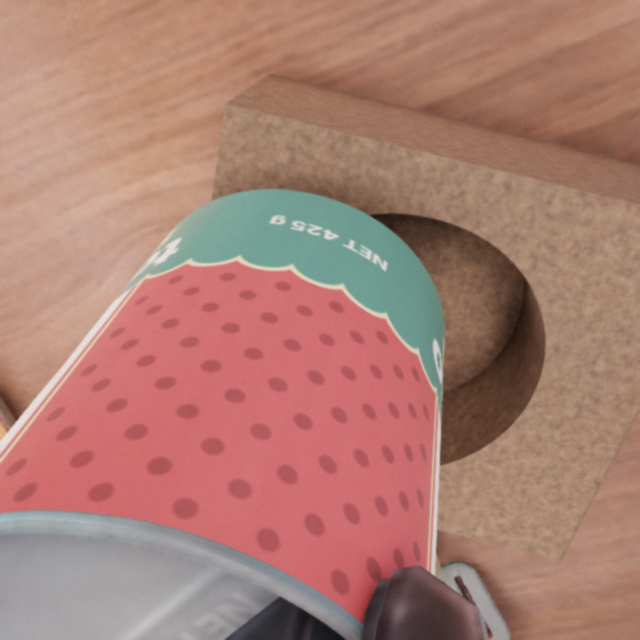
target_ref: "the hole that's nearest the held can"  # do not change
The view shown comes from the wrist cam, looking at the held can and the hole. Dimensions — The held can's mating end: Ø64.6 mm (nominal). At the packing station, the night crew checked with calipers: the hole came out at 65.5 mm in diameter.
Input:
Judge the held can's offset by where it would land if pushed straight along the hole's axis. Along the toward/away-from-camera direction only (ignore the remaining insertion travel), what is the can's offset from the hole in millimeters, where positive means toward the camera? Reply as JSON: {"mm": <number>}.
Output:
{"mm": 4.8}
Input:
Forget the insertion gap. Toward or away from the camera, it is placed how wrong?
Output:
Too much toward the camera
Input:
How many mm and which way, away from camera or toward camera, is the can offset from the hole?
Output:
4.8 mm toward the camera.
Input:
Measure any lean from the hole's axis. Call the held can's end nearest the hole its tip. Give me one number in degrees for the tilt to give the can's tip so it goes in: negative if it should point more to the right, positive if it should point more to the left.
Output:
+2°
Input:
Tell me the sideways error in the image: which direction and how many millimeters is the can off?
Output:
Left, 22.9 mm
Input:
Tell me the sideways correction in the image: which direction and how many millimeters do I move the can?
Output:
Right, 22.9 mm
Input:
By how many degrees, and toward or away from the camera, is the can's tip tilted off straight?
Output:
7 degrees, toward the camera.
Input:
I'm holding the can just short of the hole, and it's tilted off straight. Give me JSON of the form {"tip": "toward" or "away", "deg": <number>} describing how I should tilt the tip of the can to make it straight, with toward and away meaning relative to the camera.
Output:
{"tip": "away", "deg": 7}
